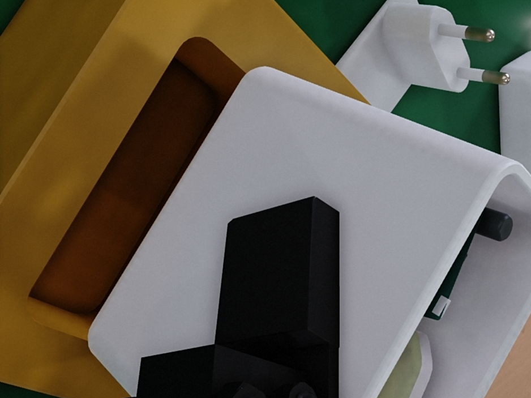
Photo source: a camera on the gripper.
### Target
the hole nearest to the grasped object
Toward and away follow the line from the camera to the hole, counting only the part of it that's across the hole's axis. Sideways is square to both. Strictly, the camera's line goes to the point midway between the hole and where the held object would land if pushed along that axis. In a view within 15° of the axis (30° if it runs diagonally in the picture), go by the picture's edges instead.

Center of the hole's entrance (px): [171, 201]
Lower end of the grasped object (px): [222, 226]
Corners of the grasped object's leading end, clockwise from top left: [252, 54], [343, 128], [196, 377], [73, 346]
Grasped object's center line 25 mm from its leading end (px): [306, 282]
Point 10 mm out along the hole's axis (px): [200, 213]
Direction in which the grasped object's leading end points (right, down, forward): [-0.69, -0.34, 0.64]
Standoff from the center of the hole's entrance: 16.8 mm
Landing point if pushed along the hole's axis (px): [172, 204]
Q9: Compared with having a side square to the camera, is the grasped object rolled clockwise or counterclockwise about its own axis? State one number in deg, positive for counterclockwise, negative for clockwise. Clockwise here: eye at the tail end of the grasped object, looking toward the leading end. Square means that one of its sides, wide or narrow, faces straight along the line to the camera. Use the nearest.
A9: +5
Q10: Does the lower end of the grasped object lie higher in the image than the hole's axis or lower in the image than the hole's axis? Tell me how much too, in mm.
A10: 0.6 mm lower
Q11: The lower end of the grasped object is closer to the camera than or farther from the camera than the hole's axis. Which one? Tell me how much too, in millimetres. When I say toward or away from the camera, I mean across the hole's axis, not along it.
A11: 0.5 mm farther
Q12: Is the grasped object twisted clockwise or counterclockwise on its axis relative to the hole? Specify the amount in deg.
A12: 4° counterclockwise
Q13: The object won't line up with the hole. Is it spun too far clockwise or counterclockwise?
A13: It's spun 4° too far counterclockwise.
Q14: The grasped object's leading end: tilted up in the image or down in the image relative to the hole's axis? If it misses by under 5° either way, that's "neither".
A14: Up
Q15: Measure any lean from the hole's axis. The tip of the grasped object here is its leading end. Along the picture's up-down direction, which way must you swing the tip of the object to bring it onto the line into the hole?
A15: Downward
